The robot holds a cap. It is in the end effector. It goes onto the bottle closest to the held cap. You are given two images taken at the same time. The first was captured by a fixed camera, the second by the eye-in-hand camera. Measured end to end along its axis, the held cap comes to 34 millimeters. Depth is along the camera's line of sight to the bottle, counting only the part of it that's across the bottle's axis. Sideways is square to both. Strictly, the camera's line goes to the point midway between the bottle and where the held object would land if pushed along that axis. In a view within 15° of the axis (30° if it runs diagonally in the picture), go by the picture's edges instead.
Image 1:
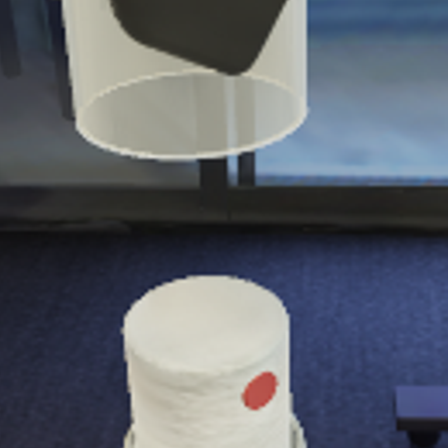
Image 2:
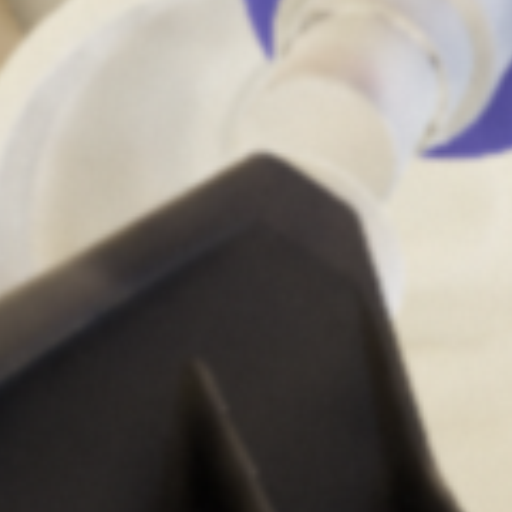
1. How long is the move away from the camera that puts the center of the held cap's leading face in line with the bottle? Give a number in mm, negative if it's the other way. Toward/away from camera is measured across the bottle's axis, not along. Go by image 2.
1.9

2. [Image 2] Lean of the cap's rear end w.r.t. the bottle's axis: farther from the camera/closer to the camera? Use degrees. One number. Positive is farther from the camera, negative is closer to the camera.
1

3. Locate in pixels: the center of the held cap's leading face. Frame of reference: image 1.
[191, 111]

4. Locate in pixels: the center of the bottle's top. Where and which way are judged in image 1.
[205, 316]

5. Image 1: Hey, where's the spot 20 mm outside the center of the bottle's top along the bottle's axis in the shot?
[192, 141]

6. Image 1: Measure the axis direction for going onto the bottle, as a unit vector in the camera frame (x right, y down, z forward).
[0.05, 0.87, 0.50]

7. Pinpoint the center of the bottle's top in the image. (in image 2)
[316, 155]

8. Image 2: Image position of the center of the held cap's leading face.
[287, 257]

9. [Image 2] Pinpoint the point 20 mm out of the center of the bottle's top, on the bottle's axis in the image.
[257, 247]

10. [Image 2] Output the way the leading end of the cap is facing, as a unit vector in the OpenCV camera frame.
[0.31, -0.41, 0.86]

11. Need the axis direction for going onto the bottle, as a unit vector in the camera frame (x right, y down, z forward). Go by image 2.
[0.32, -0.40, 0.86]

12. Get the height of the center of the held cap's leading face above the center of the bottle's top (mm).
21.6 mm

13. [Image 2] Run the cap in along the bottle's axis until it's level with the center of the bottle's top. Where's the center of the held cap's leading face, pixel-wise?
[348, 156]

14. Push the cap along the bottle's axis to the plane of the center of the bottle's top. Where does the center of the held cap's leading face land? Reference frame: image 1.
[205, 298]

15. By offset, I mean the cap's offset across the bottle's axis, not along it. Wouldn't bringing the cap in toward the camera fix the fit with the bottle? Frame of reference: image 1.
Yes

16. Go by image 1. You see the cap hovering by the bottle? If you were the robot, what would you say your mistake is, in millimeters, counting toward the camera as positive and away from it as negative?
-3.4 mm
